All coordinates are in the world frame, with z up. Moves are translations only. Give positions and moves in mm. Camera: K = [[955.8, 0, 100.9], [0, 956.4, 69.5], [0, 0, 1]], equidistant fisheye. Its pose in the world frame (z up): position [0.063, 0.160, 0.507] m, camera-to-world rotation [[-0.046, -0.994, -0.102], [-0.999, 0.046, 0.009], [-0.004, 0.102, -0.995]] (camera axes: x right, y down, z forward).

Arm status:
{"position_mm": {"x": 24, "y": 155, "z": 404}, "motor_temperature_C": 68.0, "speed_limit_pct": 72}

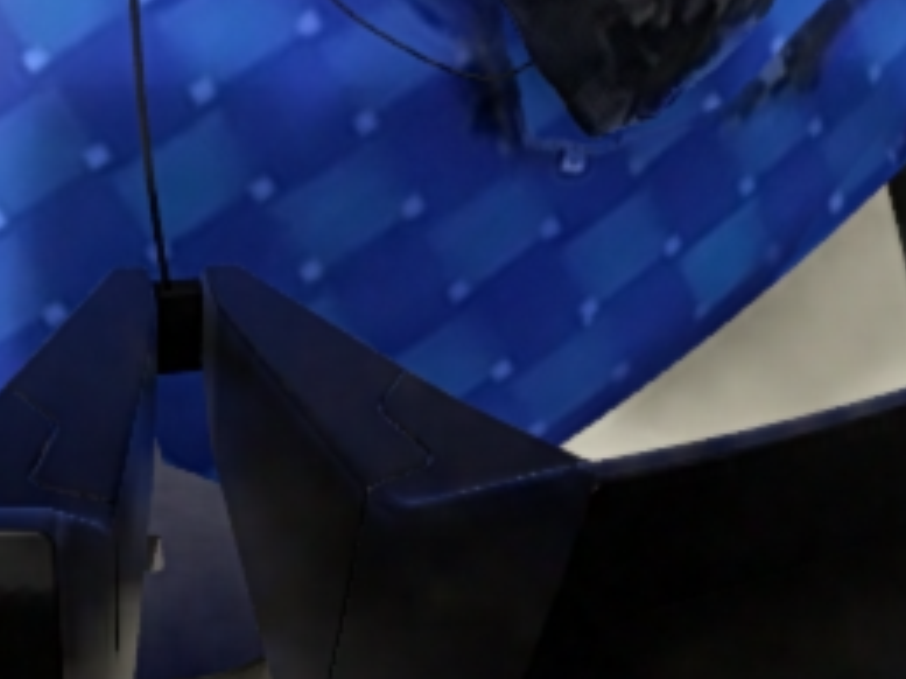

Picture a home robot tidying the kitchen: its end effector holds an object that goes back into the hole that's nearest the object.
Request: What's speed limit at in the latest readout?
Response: 72%
